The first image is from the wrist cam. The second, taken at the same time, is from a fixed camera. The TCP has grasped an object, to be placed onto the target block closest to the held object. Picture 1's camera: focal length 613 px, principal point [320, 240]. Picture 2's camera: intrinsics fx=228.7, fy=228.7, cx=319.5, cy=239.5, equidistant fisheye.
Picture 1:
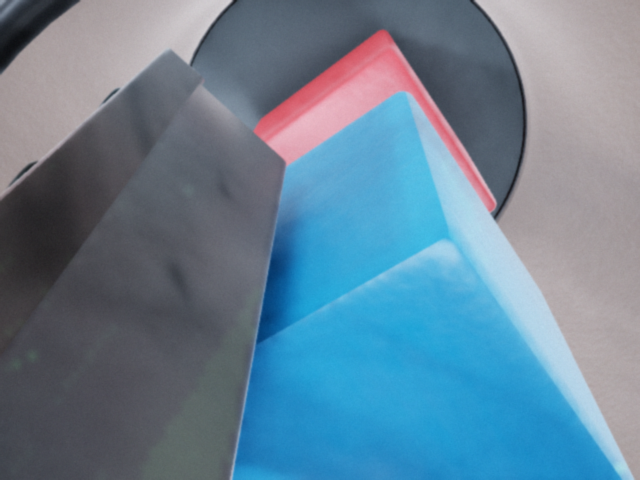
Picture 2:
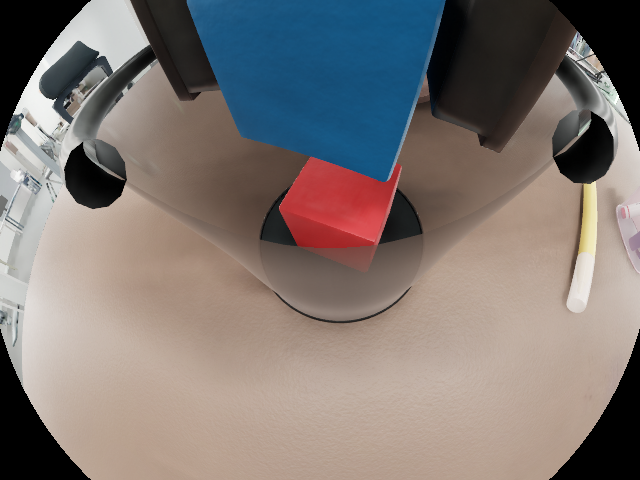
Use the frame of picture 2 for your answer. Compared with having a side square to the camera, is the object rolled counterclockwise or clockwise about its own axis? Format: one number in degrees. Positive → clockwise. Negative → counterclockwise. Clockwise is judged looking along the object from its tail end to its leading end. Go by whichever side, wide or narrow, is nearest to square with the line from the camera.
22
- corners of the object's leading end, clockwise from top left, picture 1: [178, 235], [405, 82], [542, 292], [331, 399]
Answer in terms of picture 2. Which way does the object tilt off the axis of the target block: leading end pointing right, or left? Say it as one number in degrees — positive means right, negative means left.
-4
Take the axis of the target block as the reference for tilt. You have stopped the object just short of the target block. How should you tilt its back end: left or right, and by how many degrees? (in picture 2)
Left, 4°
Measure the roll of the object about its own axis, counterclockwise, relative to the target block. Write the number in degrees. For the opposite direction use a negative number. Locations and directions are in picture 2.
-1
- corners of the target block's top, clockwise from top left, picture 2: [319, 141], [403, 163], [375, 243], [276, 208]
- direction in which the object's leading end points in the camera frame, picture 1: [0.03, -0.49, 0.87]
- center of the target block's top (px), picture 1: [365, 187]
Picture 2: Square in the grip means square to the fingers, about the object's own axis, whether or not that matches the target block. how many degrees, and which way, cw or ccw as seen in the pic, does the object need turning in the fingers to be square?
10° ccw
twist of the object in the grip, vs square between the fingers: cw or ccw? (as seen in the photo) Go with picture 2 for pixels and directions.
cw
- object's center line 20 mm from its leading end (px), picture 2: [338, 35]
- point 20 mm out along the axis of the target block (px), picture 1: [367, 230]
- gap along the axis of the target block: 3.06 cm
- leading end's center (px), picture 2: [337, 110]
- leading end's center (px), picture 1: [363, 264]
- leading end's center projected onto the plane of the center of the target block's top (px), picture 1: [361, 188]
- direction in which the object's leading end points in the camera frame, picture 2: [0.04, 0.34, 0.94]
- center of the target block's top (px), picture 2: [343, 183]
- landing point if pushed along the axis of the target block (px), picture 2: [342, 184]
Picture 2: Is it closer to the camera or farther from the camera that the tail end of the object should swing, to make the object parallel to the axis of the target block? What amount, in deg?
farther, 4°
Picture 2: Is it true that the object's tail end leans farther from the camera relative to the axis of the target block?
no
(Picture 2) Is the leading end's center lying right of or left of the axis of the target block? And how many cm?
left, 0.04 cm
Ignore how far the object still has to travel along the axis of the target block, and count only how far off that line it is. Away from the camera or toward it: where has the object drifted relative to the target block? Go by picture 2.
Toward it
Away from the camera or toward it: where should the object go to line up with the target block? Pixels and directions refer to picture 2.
Away from it
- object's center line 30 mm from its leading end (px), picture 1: [372, 438]
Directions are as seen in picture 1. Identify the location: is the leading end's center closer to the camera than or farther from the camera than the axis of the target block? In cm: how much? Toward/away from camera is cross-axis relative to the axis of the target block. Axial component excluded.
farther, 0.03 cm
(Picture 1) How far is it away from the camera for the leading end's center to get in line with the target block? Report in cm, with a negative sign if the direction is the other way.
-0.03
